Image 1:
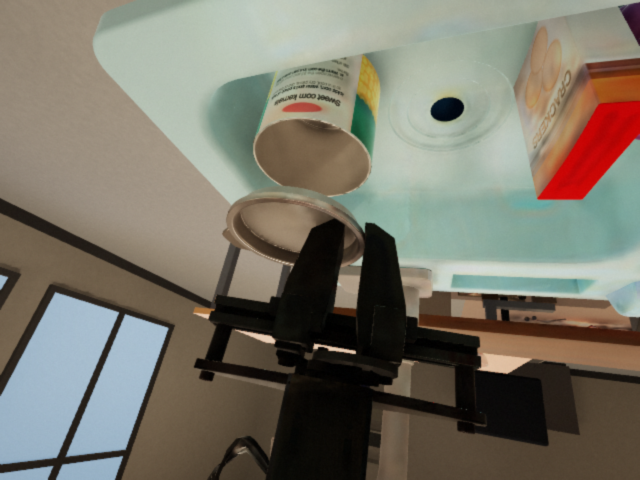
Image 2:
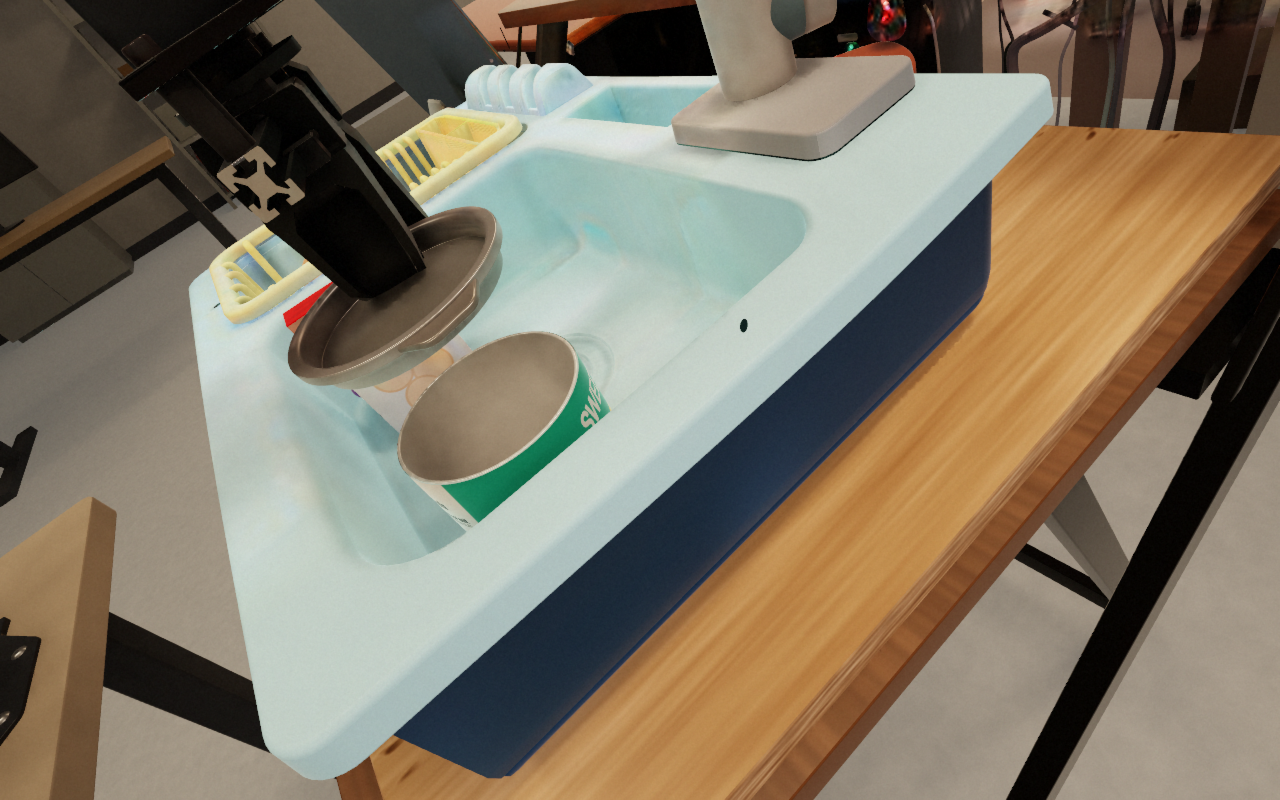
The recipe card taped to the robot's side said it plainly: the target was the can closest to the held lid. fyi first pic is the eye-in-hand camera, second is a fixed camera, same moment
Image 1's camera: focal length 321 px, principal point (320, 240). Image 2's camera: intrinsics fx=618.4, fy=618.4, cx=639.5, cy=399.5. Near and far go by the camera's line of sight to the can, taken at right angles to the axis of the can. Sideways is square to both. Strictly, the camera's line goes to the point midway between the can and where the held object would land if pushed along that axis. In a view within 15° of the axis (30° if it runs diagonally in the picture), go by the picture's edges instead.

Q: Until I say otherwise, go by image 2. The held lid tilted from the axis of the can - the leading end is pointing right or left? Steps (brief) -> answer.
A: Leading end at (413, 309)
10 mm back along its center line: (387, 280)
If it were straight, that would be at (388, 278)
The difference has a component of 2.5 px left
At about 4.13 px/mm, that's 2.5 / 4.13 = 0.6 mm
Its rear end leans asin(0.6 / 10) = 3° that way, so its leading end points right
So: Right
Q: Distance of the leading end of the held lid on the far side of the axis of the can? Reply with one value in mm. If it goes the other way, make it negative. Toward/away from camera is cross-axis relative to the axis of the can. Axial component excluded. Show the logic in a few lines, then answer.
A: Image 2: leading end at (413, 309), can at (485, 399)
Image 1: leading end at (299, 223), can at (311, 163)
Let g be the gap along the axis, d the offset away from image 2's camera, and s the offset to the right in image 2
s ≈ 0.0 mm
In image 2 it looks 29.5 mm out along the axis: 0.85 g + 0.53 d = 29.5
In image 1 it looks 0.3 mm across the axis (right is positive): 0.92 d + 0.39 s = 0.3
Solving: g = 34.5 mm, d = 0.3 mm
So: 0.3
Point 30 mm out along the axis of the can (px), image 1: (300, 214)
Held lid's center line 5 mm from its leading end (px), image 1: (297, 232)
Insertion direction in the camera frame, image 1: [0.16, -0.89, 0.42]
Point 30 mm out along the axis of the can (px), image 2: (424, 323)
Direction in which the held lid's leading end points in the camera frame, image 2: [0.42, 0.63, 0.65]
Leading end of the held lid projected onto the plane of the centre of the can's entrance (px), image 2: (485, 399)
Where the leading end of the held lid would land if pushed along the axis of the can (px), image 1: (312, 163)
